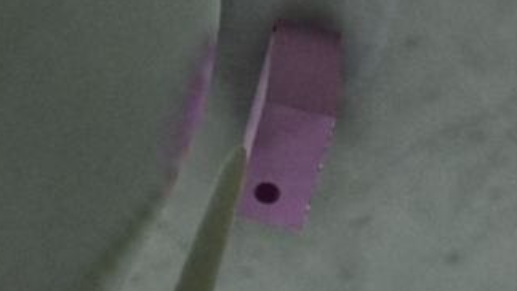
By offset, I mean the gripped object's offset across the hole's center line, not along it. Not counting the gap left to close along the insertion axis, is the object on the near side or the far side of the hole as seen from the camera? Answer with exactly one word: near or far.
near
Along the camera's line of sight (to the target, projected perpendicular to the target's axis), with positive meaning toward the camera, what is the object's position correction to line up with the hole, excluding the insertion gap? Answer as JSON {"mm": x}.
{"mm": -10.6}
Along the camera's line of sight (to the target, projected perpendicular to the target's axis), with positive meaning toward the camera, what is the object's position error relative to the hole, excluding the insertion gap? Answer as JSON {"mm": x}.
{"mm": 10.6}
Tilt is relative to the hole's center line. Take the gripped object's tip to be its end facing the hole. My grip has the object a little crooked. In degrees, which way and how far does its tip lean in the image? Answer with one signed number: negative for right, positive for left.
-2°
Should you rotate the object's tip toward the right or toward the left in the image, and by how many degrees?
Toward the left, 2°
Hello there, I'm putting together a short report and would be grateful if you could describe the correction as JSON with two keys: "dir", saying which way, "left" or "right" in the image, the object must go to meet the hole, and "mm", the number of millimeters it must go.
{"dir": "right", "mm": 6.6}
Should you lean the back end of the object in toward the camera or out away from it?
away
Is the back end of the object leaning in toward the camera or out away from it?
toward
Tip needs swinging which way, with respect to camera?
Toward the camera.
